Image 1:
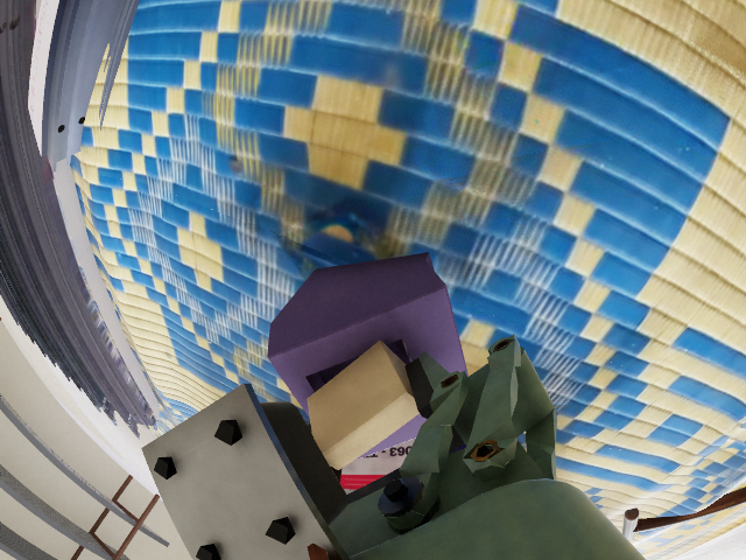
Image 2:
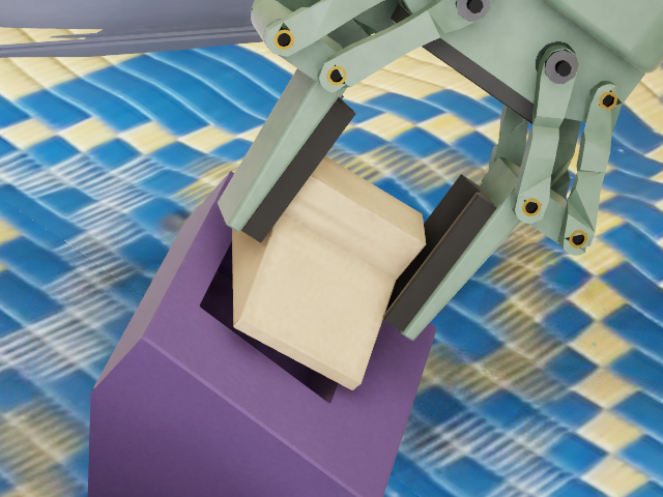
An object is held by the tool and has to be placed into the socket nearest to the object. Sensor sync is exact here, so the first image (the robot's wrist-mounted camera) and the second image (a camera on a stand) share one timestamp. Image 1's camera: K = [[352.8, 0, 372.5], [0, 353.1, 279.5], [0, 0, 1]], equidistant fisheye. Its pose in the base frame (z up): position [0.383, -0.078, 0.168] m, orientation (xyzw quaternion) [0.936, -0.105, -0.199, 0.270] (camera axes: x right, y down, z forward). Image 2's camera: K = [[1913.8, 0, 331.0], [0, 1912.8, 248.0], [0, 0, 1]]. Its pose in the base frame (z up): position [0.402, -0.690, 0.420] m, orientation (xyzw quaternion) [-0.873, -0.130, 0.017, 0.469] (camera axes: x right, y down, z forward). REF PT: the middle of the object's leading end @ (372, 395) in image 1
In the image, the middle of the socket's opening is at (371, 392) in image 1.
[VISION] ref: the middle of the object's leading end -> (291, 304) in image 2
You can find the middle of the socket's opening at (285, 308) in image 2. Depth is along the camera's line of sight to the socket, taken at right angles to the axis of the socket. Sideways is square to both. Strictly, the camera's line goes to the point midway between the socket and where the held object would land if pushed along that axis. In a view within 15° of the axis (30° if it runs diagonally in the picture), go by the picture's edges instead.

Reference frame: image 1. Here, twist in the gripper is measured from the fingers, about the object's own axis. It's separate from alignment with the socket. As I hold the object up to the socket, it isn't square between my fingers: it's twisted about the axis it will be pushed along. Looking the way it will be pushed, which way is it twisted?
Counterclockwise
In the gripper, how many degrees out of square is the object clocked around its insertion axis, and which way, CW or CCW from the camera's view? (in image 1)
6.9° CCW
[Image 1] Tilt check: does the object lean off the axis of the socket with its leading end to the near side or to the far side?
Far side
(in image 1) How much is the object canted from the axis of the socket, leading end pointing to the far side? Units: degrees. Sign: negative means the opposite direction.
+3.2
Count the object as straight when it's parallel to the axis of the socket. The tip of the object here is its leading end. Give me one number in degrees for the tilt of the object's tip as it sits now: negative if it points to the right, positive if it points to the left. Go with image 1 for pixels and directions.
+3.3°
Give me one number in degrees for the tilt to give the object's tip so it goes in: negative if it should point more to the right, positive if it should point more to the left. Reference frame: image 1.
-3.3°
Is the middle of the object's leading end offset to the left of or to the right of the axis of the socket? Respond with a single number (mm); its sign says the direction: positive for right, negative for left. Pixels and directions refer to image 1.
+0.4
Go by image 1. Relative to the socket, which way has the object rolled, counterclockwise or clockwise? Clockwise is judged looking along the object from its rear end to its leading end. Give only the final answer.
Counterclockwise
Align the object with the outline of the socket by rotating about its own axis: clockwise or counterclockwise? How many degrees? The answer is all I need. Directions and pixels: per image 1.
Clockwise, 18.6°
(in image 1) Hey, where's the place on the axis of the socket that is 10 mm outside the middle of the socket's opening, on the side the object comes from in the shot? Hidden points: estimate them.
(374, 405)
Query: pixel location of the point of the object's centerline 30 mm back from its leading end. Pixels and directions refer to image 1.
(388, 436)
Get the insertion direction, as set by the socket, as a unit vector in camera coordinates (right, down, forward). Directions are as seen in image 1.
[-0.20, -0.42, 0.89]
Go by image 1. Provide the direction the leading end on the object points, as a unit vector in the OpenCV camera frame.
[-0.24, -0.36, 0.90]
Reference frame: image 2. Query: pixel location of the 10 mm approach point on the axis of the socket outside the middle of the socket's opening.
(303, 290)
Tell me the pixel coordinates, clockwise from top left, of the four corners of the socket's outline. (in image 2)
(243, 218), (365, 310), (330, 404), (199, 306)
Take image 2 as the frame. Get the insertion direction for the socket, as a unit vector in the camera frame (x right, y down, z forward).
[-0.58, 0.59, 0.56]
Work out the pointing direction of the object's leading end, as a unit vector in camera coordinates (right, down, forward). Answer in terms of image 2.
[-0.64, 0.58, 0.50]
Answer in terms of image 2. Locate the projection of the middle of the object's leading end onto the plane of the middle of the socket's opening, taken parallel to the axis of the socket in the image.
(286, 309)
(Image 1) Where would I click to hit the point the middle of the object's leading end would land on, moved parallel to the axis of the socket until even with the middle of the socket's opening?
(371, 392)
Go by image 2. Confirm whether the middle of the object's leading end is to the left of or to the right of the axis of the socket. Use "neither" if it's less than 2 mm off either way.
neither
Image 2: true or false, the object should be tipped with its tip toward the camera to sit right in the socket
false
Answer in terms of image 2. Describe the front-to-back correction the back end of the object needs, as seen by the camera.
Leaning toward the camera
